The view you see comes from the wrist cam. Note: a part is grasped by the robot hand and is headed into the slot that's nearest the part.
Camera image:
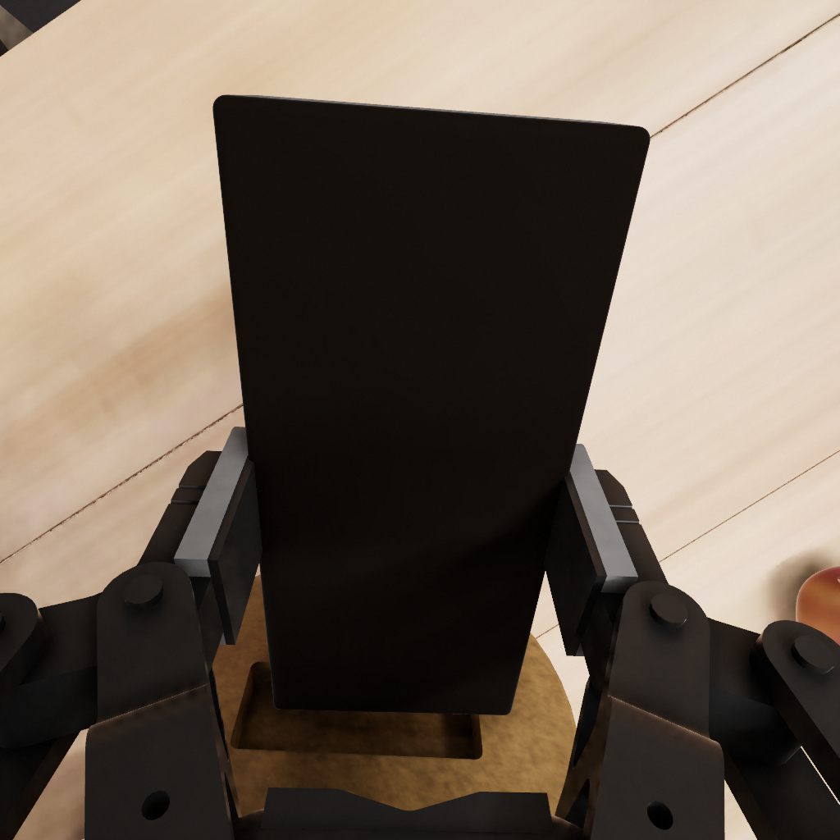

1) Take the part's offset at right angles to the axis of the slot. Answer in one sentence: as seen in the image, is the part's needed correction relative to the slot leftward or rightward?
Its needed correction is leftward.
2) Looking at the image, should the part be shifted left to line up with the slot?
Yes
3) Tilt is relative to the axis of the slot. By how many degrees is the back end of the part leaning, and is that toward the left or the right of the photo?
2°, toward the left.
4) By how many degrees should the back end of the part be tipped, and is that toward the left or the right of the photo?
2°, toward the right.
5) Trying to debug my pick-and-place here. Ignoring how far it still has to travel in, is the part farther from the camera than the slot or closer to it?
Farther
